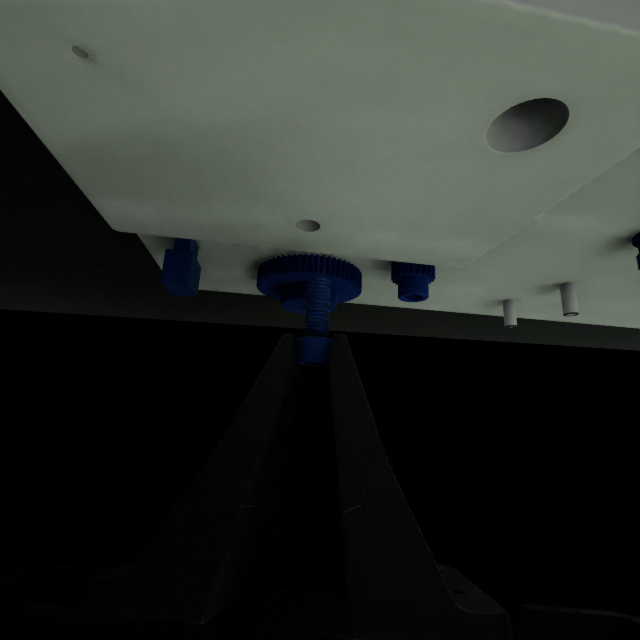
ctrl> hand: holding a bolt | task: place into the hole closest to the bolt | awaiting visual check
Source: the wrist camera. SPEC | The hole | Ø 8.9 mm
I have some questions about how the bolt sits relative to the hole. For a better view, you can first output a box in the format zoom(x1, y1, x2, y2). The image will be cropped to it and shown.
zoom(240, 190, 470, 420)
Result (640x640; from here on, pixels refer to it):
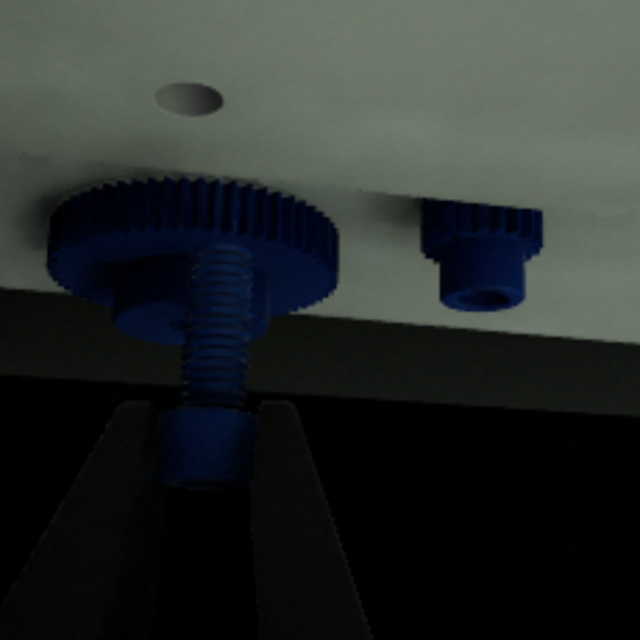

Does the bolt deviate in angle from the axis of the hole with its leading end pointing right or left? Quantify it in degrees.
1° right

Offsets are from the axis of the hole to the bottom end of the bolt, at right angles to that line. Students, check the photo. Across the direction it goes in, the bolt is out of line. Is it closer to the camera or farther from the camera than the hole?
Closer

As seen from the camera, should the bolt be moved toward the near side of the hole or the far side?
far

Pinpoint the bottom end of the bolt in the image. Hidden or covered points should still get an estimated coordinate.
(221, 254)

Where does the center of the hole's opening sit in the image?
(188, 100)

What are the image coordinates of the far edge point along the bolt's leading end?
(220, 264)

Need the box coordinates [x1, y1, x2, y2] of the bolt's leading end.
[188, 243, 253, 264]

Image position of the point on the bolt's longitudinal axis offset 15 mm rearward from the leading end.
(214, 373)

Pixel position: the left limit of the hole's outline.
(154, 98)

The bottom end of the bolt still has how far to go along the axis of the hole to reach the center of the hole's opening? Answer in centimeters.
2.29 cm

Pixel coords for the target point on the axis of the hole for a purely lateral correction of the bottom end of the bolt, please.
(179, 264)

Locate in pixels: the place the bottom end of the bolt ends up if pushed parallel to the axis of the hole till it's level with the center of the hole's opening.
(228, 86)

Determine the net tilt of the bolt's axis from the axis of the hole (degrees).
1
